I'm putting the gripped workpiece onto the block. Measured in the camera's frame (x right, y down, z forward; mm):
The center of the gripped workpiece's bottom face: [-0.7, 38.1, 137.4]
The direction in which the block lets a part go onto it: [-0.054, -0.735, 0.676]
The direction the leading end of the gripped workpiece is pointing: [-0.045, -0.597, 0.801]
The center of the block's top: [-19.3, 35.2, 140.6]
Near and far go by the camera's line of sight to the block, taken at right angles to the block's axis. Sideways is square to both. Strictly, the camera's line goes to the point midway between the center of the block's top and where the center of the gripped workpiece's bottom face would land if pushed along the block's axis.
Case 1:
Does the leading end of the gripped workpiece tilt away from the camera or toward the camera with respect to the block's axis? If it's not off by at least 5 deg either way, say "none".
Away
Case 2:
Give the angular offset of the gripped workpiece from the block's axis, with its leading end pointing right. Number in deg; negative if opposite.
1
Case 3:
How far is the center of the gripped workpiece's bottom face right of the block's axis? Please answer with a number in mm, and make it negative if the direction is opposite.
18
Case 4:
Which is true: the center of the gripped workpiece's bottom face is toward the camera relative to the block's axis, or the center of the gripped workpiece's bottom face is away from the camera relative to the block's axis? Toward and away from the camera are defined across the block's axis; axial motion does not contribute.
Toward
